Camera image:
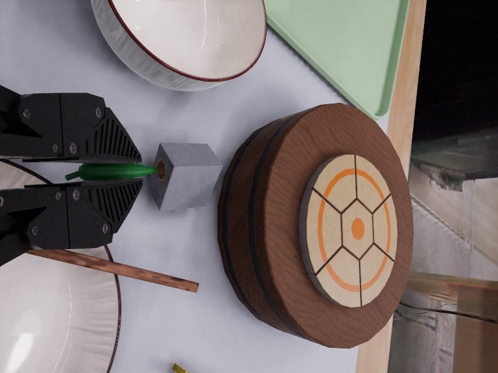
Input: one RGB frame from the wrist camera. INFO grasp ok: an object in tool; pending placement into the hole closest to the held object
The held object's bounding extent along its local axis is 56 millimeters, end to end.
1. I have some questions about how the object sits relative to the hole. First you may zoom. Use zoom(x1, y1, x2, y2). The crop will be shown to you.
zoom(80, 110, 180, 210)
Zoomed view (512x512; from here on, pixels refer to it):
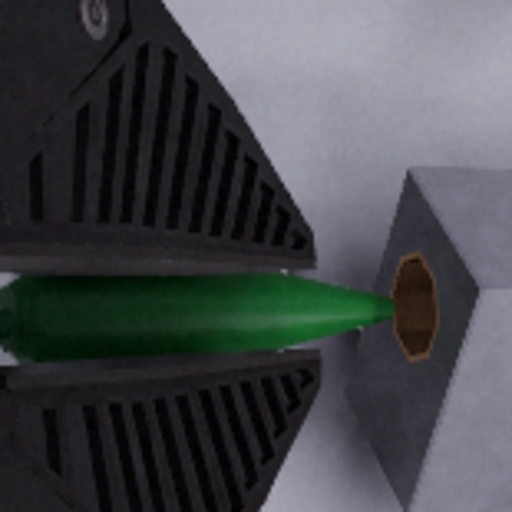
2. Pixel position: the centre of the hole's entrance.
[414, 307]
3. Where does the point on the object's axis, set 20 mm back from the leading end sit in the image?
[245, 312]
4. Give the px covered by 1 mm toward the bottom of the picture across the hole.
7.7
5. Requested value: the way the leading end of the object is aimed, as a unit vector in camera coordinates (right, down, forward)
[0.68, -0.06, 0.73]
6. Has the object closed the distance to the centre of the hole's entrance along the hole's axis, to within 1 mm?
No
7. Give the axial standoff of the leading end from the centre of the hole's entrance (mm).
3.6
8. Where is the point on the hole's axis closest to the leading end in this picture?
[388, 307]
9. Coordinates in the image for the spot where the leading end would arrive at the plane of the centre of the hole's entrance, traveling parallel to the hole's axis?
[416, 307]
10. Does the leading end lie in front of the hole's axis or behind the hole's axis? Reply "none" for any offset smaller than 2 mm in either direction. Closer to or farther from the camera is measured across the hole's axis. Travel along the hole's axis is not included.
none
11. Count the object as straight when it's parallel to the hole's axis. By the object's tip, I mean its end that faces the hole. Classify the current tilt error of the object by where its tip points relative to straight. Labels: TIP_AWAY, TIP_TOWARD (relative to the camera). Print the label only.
TIP_AWAY
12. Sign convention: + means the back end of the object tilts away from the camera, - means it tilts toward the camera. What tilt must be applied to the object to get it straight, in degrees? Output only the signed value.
+8
